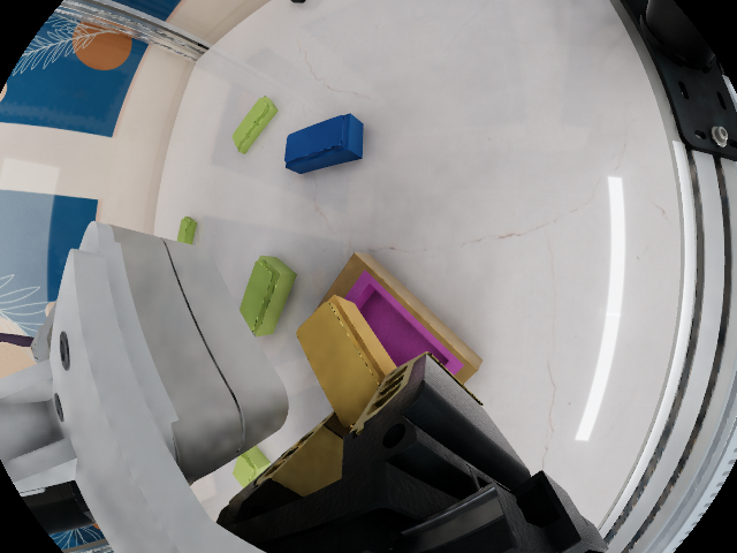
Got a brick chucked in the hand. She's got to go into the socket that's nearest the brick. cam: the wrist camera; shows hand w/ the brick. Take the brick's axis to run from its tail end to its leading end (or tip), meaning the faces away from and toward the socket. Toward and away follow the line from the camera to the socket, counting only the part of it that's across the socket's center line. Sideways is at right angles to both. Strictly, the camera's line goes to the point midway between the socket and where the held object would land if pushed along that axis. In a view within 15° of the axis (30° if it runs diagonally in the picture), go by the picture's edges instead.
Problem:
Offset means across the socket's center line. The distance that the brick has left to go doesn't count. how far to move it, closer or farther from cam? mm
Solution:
closer, 7.7 mm

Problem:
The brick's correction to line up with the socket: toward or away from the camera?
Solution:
Toward

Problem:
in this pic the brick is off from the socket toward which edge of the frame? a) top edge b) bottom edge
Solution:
b

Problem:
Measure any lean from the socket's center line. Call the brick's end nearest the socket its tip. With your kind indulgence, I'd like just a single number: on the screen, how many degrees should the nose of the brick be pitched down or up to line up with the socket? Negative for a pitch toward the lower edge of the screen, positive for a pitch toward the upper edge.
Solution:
+16°

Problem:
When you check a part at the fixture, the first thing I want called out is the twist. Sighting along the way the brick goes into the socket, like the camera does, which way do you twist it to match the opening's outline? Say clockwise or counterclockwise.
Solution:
counterclockwise
